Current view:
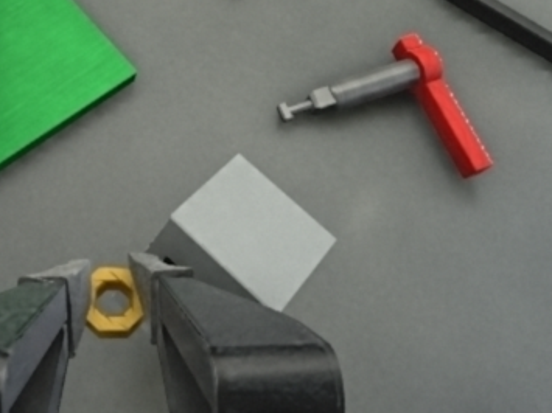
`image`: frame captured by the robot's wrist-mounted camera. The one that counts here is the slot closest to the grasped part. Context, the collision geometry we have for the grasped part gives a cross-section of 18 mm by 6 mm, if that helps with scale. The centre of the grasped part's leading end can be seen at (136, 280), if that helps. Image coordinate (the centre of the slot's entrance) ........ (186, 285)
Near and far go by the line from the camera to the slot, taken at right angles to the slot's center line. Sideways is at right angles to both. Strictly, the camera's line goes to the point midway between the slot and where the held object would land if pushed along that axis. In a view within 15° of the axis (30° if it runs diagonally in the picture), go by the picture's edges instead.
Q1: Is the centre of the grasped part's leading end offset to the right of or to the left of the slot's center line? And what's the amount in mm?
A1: 10.5 mm left
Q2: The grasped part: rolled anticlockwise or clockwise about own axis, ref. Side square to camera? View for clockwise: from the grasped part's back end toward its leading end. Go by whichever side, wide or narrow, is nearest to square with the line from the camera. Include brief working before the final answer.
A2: Across its leading end, its midline runs from (122, 268) to (150, 292)
Square to the camera, that would run from (122, 266) to (149, 294)
So it's rolled about 17° anticlockwise
Answer: Anticlockwise
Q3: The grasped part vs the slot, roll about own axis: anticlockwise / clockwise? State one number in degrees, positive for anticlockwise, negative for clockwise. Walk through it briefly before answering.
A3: Across its leading end, its midline runs from (122, 268) to (150, 292)
Matched to the slot, that would run from (122, 266) to (149, 294)
So it's rolled about 12° anticlockwise
Answer: +12
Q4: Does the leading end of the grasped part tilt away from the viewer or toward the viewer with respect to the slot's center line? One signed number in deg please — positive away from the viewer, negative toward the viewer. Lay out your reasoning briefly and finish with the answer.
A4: Leading end at (136, 280)
10 mm back along its center line: (110, 304)
If it were straight, that would be at (112, 302)
The difference has a component of 4.3 px away from the viewer
At about 1.87 px/mm, that's 4.3 / 1.87 = 2.3 mm
Its back end leans asin(2.3 / 10) = 13° that way, so its leading end points toward the viewer
Answer: -13
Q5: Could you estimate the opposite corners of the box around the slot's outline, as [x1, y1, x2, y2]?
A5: [156, 254, 217, 315]
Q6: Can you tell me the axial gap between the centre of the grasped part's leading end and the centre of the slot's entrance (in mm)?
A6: 10.5
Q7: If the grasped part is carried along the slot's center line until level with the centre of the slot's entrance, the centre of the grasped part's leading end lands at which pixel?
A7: (159, 258)
